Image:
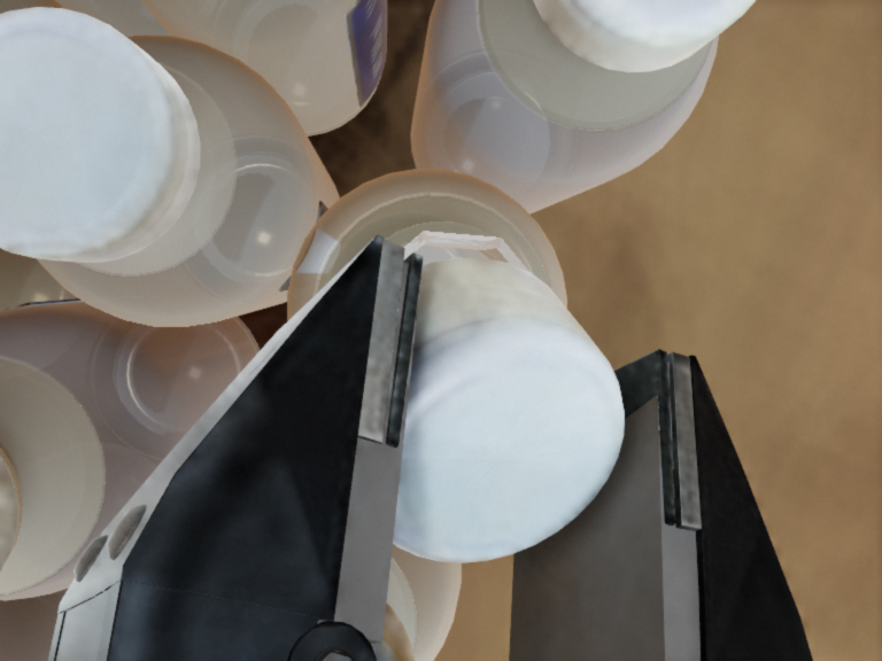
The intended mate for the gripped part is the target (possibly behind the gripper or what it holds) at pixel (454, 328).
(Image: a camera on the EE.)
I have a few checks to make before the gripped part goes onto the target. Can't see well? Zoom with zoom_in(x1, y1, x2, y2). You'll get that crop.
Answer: zoom_in(250, 60, 660, 470)
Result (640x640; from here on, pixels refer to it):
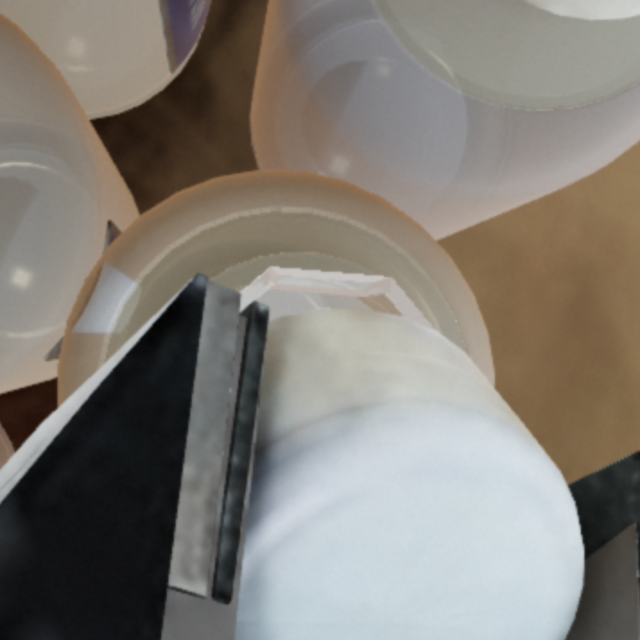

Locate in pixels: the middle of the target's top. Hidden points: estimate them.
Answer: [318, 418]

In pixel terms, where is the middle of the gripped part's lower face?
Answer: [313, 489]

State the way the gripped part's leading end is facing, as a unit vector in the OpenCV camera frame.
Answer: [-0.27, -0.47, 0.84]

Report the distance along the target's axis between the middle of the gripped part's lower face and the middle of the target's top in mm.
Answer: Hard to tell when looking along the axis: probably 4 to 17 mm. A side view would settle it.

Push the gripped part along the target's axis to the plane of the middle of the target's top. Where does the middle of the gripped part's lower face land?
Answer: [306, 478]

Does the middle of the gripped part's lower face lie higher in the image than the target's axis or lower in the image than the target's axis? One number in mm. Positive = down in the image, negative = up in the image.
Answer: +5.2

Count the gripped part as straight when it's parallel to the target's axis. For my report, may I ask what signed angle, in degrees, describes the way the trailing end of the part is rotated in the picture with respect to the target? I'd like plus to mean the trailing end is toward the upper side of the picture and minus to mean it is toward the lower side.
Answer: -25°

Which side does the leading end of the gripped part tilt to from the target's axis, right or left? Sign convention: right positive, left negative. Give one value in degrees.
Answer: -13

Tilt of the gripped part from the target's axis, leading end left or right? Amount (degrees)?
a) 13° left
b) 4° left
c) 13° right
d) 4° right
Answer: a

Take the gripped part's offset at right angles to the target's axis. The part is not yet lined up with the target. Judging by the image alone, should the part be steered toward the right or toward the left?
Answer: Toward the right

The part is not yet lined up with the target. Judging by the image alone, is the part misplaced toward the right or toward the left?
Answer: Toward the left
